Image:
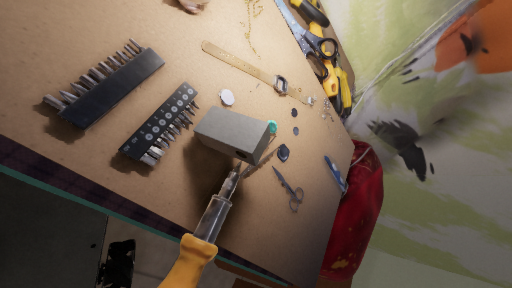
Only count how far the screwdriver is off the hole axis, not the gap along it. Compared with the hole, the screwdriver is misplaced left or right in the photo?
Right
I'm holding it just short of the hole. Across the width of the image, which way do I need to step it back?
To the left.
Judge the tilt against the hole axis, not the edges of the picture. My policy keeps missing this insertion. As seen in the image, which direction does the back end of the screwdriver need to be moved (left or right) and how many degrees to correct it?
Left, 3 degrees
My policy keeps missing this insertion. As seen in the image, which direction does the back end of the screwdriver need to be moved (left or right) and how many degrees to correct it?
Left, 3 degrees
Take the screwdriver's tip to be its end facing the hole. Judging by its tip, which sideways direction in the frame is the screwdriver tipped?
Left
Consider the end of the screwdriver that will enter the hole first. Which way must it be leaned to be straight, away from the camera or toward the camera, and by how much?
Toward the camera, 6°
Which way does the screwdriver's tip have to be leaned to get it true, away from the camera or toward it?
Toward
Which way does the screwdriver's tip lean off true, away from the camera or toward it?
Away
